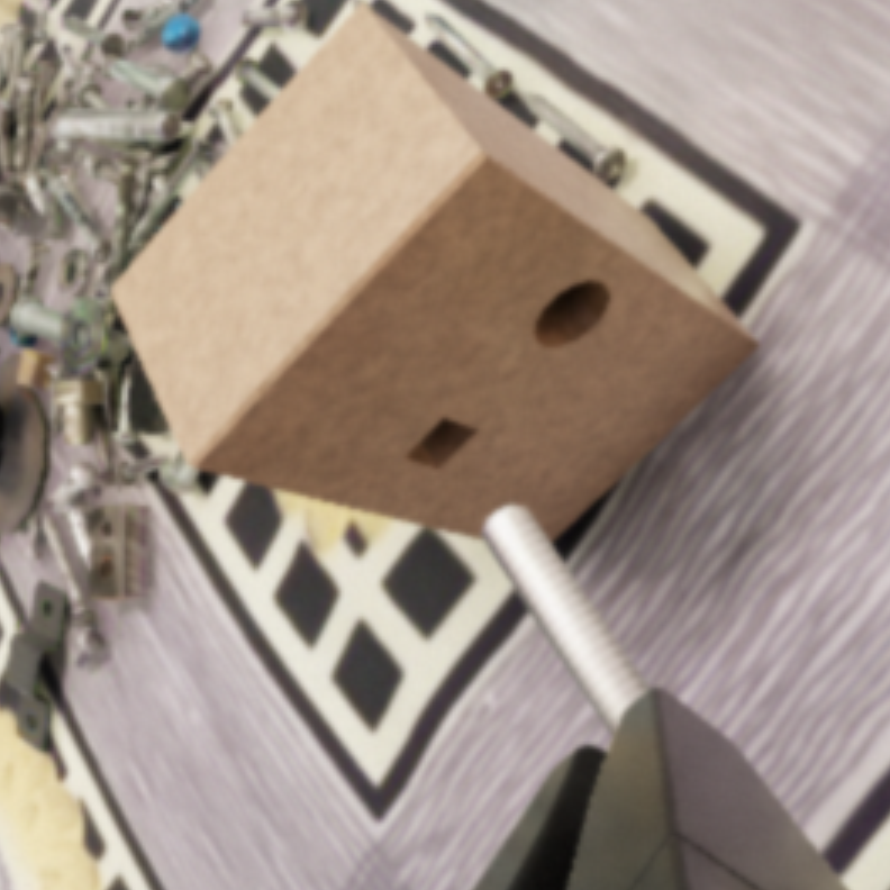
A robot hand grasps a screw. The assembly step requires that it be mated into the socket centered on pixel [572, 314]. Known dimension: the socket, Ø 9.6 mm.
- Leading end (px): x=500, y=517
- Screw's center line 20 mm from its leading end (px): x=609, y=680
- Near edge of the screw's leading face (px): x=493, y=510
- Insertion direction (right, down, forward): [-0.51, -0.65, 0.56]
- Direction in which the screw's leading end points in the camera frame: [-0.53, -0.70, 0.49]
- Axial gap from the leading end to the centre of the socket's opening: 16.5 mm
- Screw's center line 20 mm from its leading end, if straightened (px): x=606, y=675
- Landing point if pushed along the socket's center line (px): x=425, y=401

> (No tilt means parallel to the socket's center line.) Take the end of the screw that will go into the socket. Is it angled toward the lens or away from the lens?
Toward the lens
